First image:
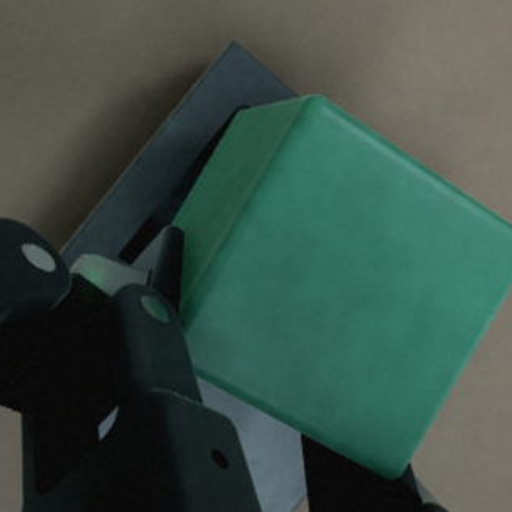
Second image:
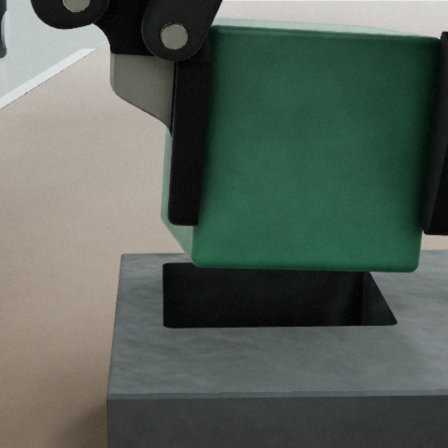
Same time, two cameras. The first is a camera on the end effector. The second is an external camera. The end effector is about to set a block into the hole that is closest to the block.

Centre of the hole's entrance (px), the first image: (256, 247)
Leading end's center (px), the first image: (272, 256)
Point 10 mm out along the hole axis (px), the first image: (264, 252)
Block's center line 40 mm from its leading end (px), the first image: (337, 287)
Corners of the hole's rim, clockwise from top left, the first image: (242, 100), (395, 230), (269, 386), (110, 264)
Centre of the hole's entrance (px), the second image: (271, 291)
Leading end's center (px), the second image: (280, 247)
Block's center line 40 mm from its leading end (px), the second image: (295, 70)
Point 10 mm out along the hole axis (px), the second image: (272, 250)
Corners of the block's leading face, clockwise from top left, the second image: (159, 222), (353, 228), (419, 275), (192, 269)
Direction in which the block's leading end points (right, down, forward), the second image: [-0.06, 0.96, 0.26]
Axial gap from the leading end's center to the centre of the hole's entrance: 10.5 mm
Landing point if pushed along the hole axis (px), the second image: (279, 290)
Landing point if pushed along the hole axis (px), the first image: (263, 250)
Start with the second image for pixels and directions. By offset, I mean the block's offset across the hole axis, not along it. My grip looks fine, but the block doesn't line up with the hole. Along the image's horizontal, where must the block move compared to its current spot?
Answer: To the left of it.
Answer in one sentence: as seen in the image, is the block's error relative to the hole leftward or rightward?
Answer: Its error is rightward.
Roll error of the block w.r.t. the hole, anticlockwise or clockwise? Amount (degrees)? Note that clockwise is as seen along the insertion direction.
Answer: Anticlockwise, 8 degrees
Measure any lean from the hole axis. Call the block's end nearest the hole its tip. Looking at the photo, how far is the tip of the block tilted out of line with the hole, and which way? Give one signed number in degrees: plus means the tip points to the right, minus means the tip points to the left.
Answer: -4°
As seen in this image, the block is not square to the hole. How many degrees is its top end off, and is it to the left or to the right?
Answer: 4 degrees, to the right
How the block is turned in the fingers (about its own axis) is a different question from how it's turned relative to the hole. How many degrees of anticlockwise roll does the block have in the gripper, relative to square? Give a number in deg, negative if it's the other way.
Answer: 7
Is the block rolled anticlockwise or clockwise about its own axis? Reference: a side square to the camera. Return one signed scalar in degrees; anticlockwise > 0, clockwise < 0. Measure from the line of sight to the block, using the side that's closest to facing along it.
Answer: 14
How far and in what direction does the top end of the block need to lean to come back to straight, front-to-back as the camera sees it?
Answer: 4° toward the camera
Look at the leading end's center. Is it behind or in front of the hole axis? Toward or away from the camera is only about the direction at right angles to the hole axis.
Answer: Behind
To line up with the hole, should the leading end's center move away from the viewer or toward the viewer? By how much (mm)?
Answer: Toward, 0.6 mm
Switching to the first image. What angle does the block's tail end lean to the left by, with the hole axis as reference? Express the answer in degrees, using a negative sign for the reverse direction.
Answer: -5
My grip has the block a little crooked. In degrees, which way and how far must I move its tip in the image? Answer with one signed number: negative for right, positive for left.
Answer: -5°
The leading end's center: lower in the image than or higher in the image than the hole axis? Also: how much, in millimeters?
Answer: Lower, 0.9 mm
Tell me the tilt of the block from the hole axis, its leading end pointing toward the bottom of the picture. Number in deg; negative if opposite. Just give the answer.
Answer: 0
